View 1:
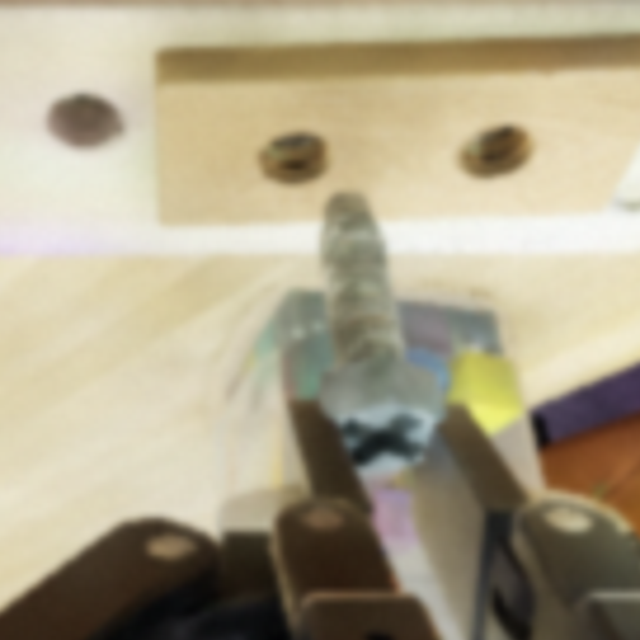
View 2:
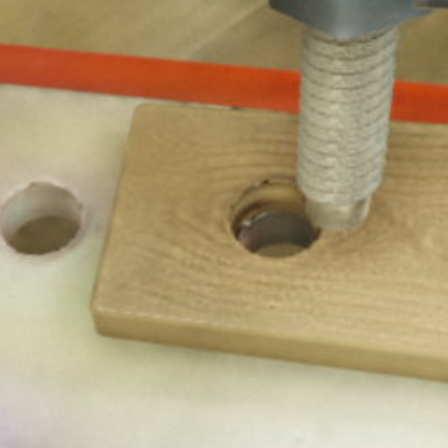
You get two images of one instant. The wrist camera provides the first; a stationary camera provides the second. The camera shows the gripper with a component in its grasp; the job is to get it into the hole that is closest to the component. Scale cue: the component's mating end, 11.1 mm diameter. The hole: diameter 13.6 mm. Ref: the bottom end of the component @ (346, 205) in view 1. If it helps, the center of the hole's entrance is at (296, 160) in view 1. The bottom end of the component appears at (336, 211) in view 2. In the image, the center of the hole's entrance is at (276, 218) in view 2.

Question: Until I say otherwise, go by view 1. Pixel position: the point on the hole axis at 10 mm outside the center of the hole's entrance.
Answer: (301, 204)
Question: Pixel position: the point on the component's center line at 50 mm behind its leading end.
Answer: (379, 436)
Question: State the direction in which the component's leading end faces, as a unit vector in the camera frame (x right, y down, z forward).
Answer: [0.01, -0.79, 0.61]
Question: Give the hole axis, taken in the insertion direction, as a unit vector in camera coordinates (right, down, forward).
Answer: [-0.03, -0.87, 0.50]
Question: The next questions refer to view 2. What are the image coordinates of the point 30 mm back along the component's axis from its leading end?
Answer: (347, 56)
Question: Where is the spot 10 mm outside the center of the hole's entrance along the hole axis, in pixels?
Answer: (277, 181)
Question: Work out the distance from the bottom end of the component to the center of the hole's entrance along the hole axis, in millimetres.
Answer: 8.3 mm
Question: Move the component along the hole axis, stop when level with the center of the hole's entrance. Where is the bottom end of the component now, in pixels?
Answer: (333, 241)
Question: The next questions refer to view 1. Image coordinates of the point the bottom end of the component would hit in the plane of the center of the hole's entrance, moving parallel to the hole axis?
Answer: (341, 169)
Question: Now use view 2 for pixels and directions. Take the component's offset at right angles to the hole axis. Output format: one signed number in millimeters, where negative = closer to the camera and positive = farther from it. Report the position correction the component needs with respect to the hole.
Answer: 3.7
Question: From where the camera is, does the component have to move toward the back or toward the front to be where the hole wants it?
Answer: back
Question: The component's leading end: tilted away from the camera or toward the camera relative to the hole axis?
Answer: Toward
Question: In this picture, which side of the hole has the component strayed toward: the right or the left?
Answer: It has strayed toward the right.
